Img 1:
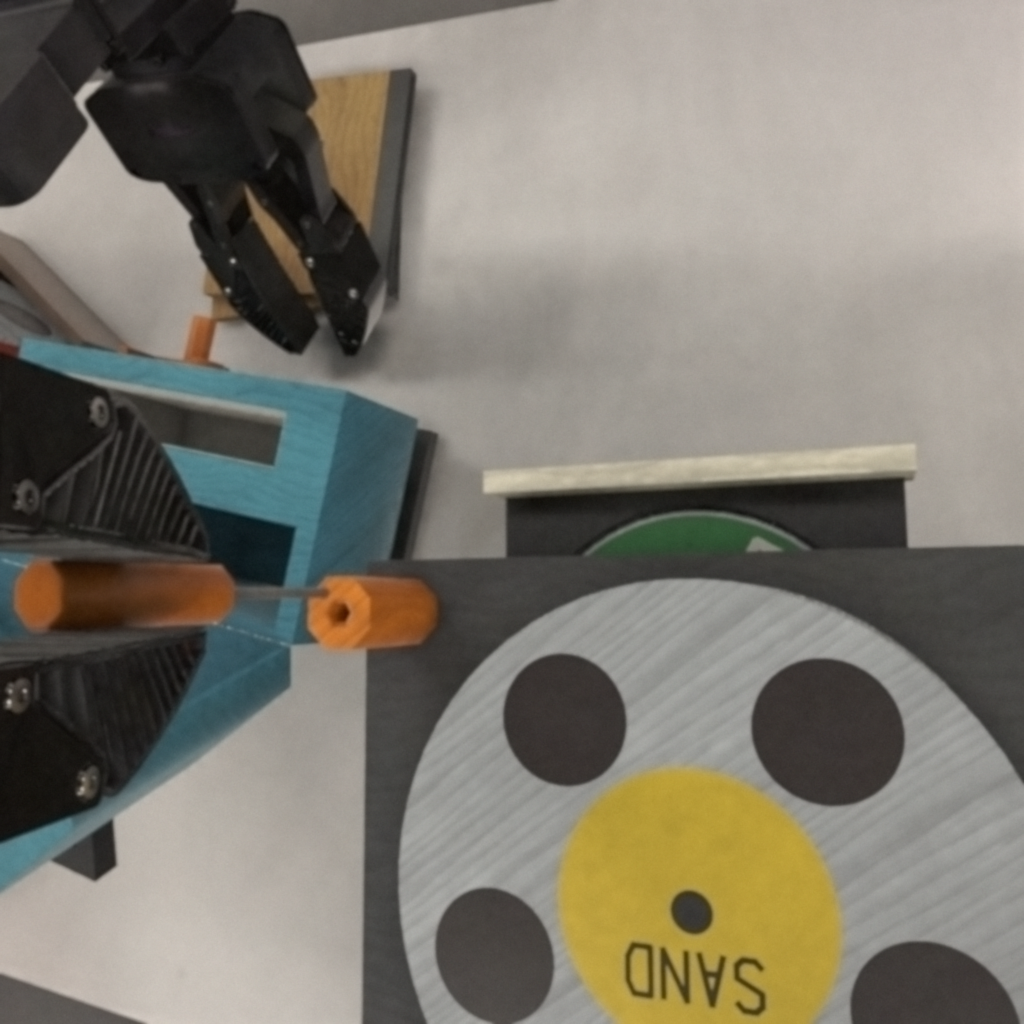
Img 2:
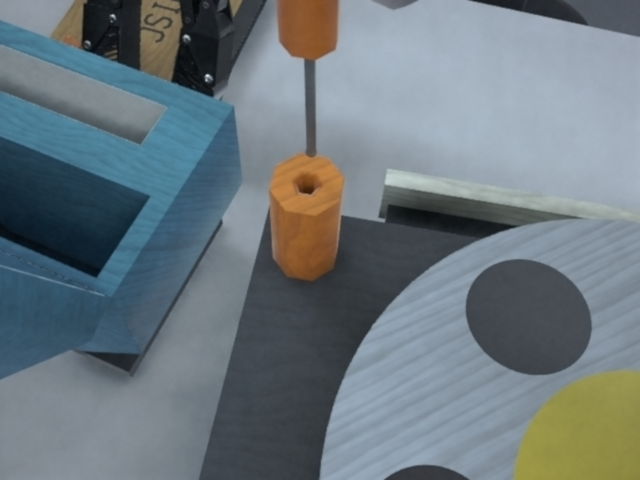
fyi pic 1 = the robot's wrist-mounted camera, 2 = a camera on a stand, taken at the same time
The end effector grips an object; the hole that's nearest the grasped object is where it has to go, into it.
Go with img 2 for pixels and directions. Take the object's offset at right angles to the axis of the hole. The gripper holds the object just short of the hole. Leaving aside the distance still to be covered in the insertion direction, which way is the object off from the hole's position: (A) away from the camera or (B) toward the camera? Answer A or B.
A
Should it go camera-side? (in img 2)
Yes.
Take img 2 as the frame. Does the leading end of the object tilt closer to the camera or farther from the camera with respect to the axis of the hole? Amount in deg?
farther, 1°
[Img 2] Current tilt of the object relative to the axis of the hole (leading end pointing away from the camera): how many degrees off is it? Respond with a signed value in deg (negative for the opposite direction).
1
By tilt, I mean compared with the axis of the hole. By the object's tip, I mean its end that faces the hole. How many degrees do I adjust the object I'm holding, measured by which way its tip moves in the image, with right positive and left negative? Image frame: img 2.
-2°
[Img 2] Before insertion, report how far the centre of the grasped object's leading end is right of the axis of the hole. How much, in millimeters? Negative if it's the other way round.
1.1
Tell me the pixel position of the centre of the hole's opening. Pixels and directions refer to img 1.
[338, 612]
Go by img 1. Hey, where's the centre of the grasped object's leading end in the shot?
[327, 592]
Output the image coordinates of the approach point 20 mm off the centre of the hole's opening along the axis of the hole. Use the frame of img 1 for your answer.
[299, 613]
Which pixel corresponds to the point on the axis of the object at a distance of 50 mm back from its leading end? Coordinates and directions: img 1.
[208, 593]
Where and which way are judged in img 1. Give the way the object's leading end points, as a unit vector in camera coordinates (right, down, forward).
[0.40, 0.08, 0.92]
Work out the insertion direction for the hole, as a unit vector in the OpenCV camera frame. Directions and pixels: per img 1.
[0.37, 0.09, 0.92]
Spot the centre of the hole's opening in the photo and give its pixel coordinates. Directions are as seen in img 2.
[306, 183]
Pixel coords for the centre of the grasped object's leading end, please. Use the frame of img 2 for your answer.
[311, 155]
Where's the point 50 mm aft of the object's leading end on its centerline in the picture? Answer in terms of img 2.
[309, 34]
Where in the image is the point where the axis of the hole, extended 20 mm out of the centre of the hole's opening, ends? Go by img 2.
[307, 143]
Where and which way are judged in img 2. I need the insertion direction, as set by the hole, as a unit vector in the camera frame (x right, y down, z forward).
[-0.03, 0.49, 0.87]
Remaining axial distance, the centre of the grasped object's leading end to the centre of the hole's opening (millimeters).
6.5 mm
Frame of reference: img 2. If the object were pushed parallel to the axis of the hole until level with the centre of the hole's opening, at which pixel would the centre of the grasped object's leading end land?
[310, 167]
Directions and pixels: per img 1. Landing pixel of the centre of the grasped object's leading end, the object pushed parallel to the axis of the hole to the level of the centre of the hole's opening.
[339, 593]
